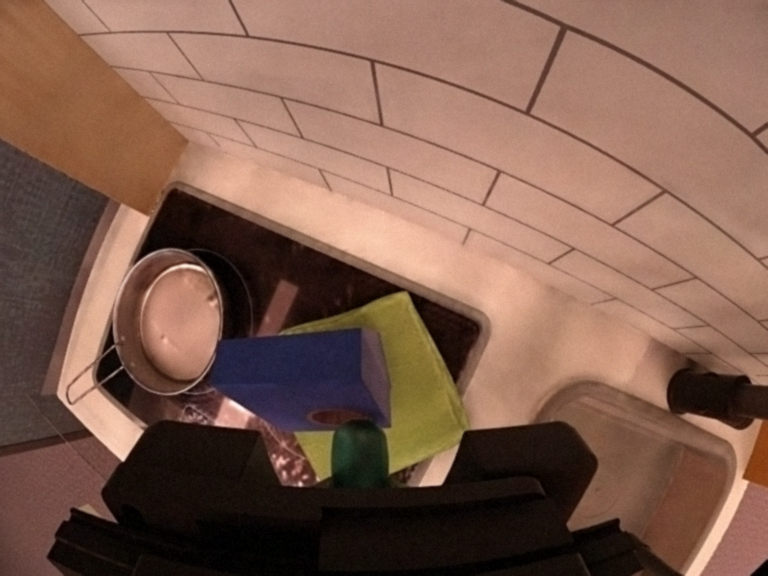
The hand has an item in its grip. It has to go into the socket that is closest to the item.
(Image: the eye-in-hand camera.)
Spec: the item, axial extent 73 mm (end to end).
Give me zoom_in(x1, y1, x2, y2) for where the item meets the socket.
zoom_in(280, 350, 460, 530)
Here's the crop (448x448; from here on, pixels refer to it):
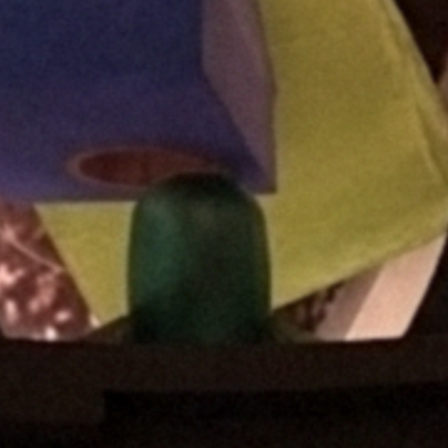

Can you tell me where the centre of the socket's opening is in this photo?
(147, 170)

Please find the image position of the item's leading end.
(197, 171)

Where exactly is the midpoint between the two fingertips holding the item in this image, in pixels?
(195, 334)

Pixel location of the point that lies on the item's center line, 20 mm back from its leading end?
(196, 273)

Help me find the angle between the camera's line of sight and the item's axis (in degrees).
74 degrees

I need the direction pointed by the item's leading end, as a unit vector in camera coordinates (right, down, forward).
[-0.02, -0.81, 0.59]

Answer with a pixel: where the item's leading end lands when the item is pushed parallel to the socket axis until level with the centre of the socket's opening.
(197, 167)

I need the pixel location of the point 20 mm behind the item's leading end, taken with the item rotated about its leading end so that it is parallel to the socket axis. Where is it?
(198, 273)

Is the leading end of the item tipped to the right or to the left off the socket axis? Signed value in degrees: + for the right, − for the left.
1

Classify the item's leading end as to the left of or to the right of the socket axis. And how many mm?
right, 9.5 mm

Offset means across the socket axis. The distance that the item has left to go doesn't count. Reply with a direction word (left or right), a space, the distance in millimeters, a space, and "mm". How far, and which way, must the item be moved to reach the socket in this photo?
left 9.5 mm

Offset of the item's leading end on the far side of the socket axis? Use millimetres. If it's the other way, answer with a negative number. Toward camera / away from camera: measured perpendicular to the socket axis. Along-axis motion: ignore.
-2.9
